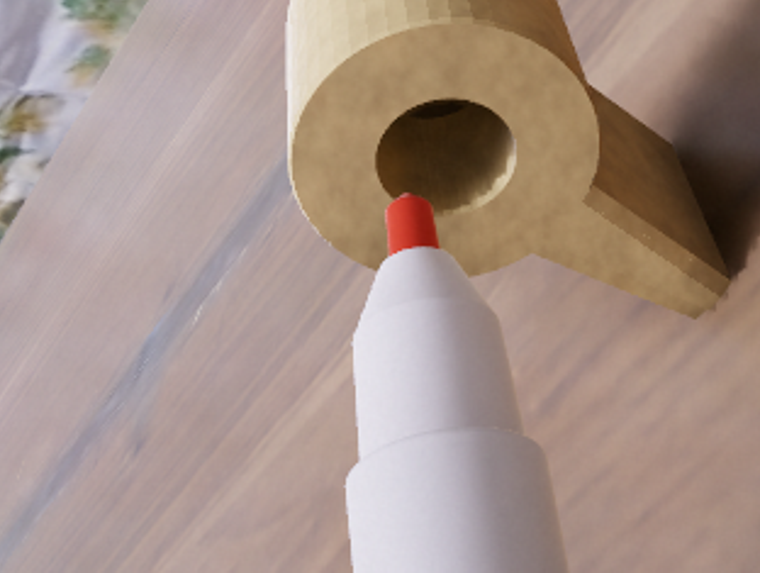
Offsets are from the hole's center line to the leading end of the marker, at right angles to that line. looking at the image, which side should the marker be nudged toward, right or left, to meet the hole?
right

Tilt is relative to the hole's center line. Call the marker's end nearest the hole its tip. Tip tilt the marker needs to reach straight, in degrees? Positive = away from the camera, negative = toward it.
+20°

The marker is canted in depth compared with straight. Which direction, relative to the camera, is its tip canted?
Toward the camera

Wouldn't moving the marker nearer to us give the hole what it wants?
No

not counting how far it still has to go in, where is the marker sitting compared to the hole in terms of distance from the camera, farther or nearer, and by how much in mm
nearer, 4 mm

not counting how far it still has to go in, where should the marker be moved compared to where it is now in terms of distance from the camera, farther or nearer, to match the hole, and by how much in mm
farther, 4 mm
